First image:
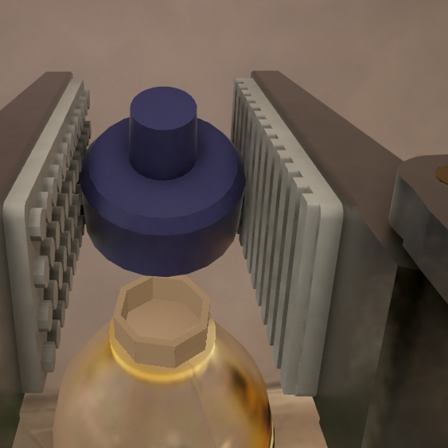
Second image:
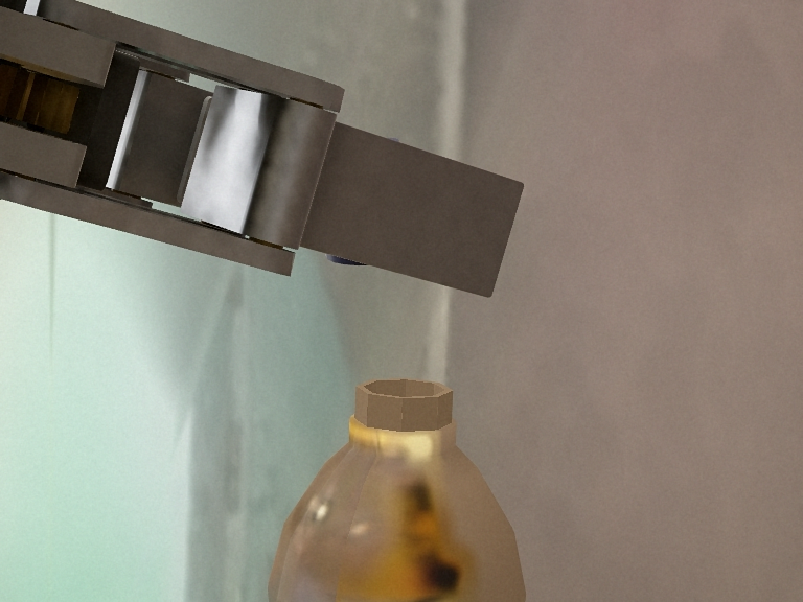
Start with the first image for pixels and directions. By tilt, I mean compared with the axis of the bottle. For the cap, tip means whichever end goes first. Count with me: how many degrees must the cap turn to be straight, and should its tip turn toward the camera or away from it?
9.7 degrees, toward the camera.
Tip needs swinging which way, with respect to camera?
Toward the camera.
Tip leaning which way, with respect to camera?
Away from the camera.
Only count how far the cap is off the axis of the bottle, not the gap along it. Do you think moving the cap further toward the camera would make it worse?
Yes
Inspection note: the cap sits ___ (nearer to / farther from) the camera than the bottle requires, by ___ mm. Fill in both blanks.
Nearer to, 5.1 mm
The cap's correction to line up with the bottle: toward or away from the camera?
Away
